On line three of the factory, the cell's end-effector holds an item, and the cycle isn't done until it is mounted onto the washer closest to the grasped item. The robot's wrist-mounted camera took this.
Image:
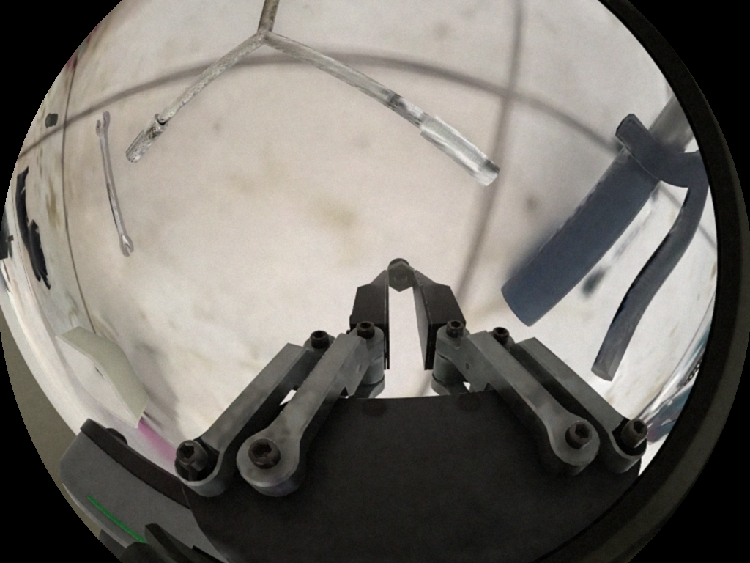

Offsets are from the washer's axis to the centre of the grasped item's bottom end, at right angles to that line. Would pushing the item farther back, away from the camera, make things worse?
No
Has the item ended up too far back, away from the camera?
No
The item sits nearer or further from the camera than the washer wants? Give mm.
Nearer, 1.5 mm.
